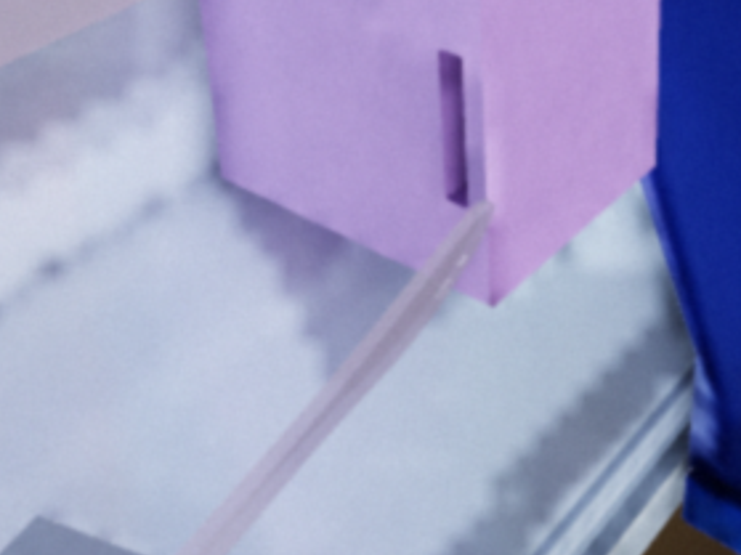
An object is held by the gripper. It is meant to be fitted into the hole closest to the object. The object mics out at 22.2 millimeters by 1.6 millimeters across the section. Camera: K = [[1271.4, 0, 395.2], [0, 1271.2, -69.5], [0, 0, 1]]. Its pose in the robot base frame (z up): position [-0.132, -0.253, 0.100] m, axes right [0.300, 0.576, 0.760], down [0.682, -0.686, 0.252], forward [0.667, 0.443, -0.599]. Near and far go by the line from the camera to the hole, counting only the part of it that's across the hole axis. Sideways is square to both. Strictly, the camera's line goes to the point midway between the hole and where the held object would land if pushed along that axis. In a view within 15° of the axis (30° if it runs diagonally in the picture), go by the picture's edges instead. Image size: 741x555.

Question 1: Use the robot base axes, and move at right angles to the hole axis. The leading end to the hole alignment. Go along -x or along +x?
-x
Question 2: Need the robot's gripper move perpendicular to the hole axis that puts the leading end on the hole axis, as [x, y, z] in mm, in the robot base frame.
[-13.2, 6.4, -5.3]
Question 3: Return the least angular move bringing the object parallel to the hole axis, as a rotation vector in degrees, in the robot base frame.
[13, -6, 9]
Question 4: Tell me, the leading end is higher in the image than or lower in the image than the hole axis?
lower
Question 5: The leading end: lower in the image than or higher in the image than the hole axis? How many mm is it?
13.6 mm lower
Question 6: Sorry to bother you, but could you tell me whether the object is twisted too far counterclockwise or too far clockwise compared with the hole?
Clockwise
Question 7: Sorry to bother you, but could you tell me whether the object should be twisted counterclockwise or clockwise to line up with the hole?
Counterclockwise
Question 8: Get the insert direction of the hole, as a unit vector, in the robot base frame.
[0.44, 0.90, 0.00]
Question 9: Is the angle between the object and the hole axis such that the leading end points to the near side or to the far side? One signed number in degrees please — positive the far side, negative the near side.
16
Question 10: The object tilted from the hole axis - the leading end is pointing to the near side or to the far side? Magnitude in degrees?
16 degrees to the far side
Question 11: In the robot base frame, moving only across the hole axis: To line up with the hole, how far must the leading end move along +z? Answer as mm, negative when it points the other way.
-5.3
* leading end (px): (480, 231)
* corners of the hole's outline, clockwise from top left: (437, 48), (462, 56), (468, 209), (445, 199)
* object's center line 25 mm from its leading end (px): (406, 317)
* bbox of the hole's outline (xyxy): [437, 48, 468, 209]
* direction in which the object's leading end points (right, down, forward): [0.43, -0.23, 0.87]
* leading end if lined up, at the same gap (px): (451, 131)
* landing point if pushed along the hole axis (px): (482, 229)
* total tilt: 17 degrees
